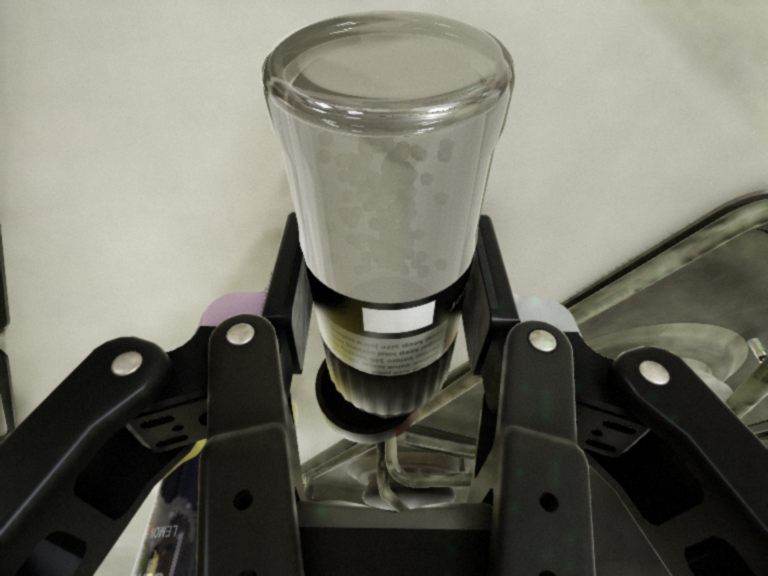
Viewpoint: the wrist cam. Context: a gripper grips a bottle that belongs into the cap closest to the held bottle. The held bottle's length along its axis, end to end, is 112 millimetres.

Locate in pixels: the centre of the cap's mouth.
(368, 381)
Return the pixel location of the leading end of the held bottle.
(388, 372)
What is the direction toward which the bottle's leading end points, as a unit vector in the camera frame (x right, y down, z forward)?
[0.01, 0.64, 0.77]
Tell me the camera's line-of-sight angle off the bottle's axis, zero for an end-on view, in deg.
28°
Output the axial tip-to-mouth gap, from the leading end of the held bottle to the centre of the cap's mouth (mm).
7.8 mm
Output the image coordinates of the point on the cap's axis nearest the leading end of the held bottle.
(367, 371)
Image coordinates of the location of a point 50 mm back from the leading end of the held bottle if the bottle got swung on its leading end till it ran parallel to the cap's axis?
(384, 287)
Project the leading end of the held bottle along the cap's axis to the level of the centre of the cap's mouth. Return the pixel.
(389, 381)
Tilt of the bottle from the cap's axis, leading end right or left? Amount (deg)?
left, 1°
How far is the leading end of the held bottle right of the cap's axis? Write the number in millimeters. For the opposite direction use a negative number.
8.0
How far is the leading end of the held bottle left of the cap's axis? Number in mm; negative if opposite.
-8.0
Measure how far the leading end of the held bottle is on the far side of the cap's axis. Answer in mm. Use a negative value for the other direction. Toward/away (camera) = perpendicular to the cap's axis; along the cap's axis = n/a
-1.0
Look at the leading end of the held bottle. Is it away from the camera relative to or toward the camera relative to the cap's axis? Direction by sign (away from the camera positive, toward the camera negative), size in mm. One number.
-1.0
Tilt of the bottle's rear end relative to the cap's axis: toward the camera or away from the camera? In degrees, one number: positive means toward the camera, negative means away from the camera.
-1
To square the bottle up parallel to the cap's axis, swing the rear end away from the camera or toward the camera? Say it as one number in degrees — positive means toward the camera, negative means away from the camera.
1
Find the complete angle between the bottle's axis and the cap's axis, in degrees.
1°
